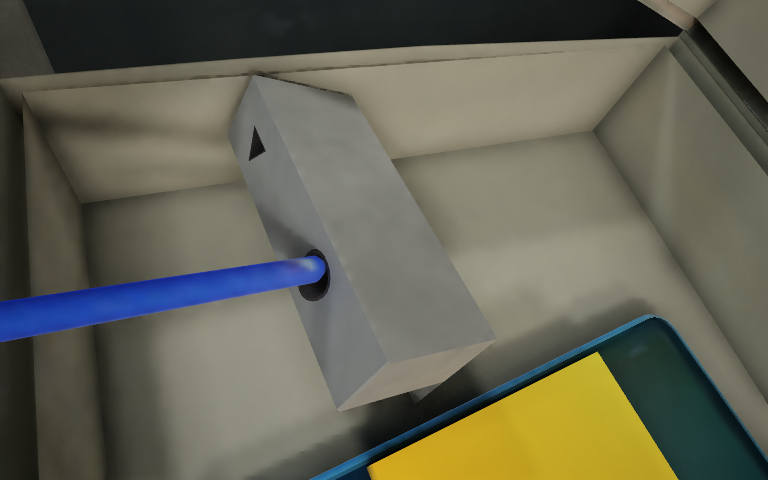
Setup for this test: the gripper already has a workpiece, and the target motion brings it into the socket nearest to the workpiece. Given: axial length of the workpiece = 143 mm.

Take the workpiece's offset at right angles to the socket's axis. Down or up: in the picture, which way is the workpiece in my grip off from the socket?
up
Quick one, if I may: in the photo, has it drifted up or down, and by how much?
Up, 2.0 mm
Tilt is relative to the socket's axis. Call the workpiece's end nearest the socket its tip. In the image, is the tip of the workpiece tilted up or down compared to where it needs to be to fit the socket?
up
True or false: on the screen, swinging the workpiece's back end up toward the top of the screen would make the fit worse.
False
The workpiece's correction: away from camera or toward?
Away from the camera.
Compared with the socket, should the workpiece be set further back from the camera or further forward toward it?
Further back
